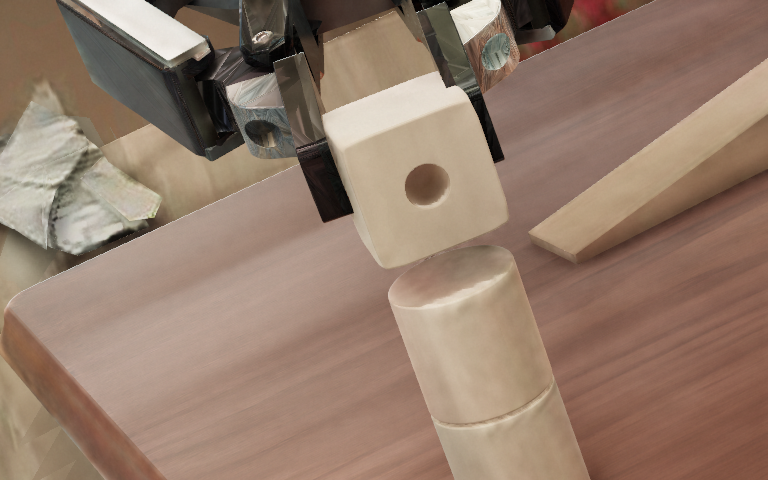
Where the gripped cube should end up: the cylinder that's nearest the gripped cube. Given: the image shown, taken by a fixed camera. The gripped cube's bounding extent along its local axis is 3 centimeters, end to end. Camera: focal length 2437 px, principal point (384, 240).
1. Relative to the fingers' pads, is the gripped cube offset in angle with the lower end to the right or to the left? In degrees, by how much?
0 deg
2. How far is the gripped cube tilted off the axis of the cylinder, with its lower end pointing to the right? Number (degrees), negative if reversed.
0
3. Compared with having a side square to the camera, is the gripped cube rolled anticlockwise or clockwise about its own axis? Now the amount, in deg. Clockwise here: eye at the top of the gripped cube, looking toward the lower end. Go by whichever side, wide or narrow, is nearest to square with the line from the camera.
anticlockwise, 7 deg
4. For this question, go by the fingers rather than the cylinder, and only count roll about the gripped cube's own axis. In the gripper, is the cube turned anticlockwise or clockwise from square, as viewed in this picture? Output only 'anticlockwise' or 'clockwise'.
anticlockwise
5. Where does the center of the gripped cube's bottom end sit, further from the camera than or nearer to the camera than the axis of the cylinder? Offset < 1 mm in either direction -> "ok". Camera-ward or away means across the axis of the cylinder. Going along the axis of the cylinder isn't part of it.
ok
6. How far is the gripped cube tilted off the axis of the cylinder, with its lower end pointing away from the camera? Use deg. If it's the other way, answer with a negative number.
-1
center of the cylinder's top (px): (449, 275)
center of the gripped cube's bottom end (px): (435, 231)
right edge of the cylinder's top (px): (513, 253)
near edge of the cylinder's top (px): (458, 299)
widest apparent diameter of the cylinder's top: 133 px
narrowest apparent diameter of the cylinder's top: 49 px
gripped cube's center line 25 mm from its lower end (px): (398, 127)
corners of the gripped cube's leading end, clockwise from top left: (359, 238), (483, 189), (514, 223), (384, 275)
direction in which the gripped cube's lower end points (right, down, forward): [0.32, 0.89, 0.34]
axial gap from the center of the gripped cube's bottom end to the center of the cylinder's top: 10.7 mm
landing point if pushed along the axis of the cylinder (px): (450, 274)
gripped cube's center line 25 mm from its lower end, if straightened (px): (399, 127)
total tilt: 1 deg
